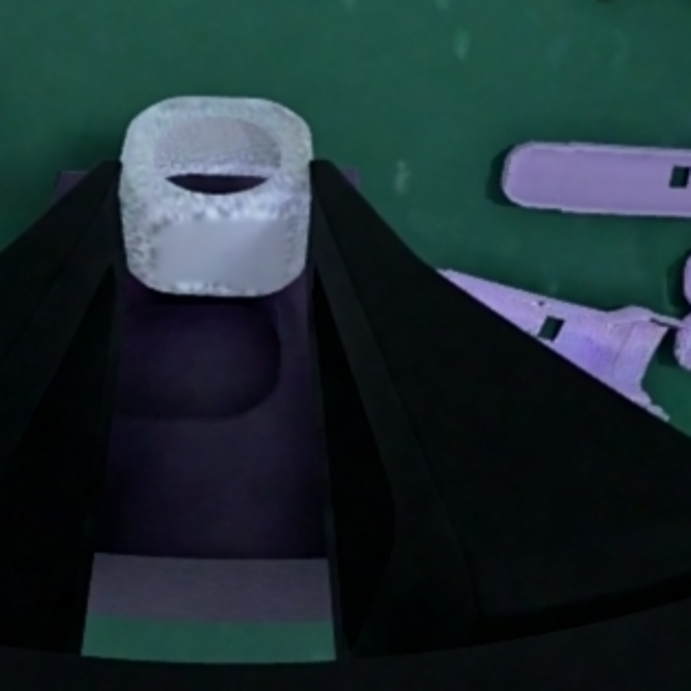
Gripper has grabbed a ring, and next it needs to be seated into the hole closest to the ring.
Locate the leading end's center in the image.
(216, 227)
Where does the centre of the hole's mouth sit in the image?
(183, 339)
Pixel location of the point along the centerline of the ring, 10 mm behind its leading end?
(217, 179)
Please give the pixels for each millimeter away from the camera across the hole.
5.1
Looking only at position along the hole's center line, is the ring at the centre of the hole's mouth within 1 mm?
No
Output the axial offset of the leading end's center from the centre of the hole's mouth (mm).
15
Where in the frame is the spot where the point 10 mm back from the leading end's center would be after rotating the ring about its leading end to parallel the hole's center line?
(212, 179)
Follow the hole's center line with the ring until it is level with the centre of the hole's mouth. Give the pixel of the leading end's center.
(222, 291)
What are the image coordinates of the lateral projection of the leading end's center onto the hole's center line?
(174, 277)
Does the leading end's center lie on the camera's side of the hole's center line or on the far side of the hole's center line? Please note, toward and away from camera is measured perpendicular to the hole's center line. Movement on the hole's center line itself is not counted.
Far side
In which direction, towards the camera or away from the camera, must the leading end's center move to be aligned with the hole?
Towards
